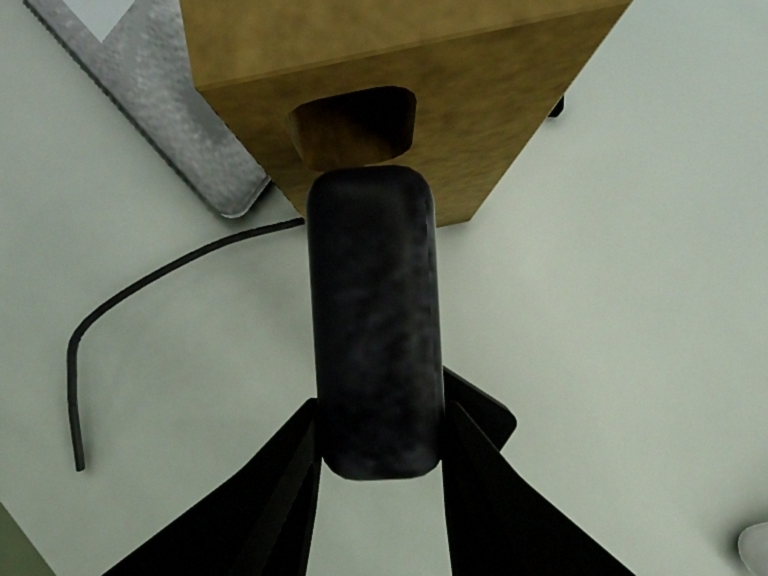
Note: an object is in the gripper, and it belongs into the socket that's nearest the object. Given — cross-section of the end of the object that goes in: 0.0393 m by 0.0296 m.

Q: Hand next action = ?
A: Swing the object's back end 9 degrees right and 7 degrees toward the camera, pivoting on its leading end. Shift the object 1.6 mm left and 1.8 mm toward the camera. Then guide it straight in.
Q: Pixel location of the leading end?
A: (370, 177)
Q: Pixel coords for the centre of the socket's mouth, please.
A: (355, 136)
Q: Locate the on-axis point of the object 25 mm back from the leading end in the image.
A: (375, 276)
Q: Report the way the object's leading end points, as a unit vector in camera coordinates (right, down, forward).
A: [-0.05, -1.00, -0.04]
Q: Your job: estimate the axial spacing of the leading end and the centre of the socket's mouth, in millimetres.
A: 10.5
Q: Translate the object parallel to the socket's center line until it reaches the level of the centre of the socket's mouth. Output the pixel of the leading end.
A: (361, 138)
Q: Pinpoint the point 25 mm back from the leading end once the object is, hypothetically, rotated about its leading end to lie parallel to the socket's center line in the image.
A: (389, 273)
